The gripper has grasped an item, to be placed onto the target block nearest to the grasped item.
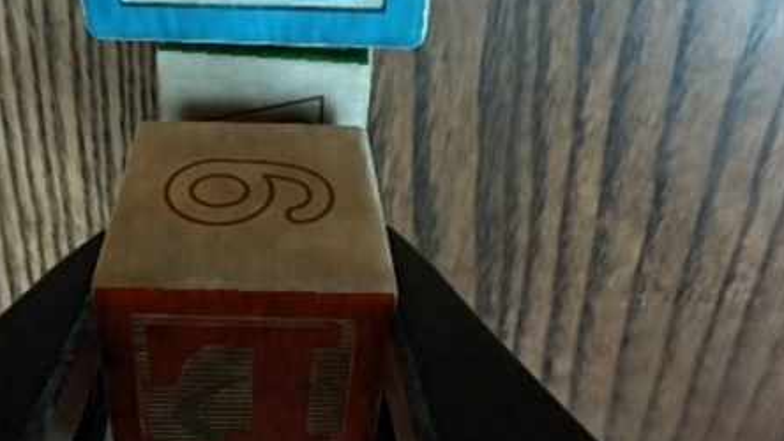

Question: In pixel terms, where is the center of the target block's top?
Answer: (260, 147)

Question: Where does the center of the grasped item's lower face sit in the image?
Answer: (250, 207)

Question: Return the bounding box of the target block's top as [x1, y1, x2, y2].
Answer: [152, 48, 373, 236]

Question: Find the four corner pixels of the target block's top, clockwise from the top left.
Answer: (152, 48), (373, 63), (355, 236), (165, 218)

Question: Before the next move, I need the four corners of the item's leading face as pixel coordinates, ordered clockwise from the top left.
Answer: (137, 115), (367, 121), (348, 286), (150, 281)

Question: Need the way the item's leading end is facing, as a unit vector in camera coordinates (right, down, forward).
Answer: [0.01, -0.51, 0.86]

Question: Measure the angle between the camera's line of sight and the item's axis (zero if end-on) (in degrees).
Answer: 40°

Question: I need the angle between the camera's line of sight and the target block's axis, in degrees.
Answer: 35°

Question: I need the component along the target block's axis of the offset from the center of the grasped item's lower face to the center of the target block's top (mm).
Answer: 7.0 mm

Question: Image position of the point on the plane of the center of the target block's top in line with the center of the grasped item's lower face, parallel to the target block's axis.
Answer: (257, 177)

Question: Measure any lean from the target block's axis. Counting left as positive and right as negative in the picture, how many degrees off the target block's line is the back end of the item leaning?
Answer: -7°

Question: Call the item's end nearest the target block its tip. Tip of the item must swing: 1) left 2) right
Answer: 2

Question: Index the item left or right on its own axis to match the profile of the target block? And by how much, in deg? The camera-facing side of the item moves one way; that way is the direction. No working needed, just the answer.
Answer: left, 1°

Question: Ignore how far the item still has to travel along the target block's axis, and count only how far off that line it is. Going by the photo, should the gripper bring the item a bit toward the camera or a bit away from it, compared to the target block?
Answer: A bit toward the camera, 5.4 mm.
